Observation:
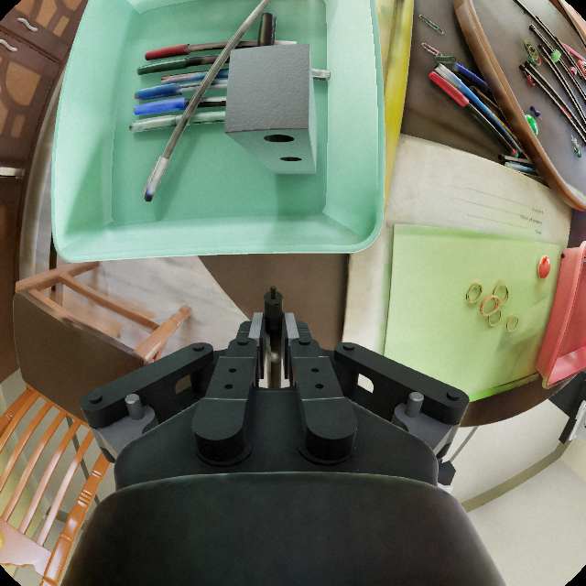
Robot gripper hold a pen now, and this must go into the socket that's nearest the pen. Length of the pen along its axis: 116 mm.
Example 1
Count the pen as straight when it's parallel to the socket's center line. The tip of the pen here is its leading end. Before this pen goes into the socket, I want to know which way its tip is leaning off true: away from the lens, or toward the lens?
Toward the lens
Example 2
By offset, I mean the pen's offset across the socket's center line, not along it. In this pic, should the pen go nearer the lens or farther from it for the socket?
Nearer
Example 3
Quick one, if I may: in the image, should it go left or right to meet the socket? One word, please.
right
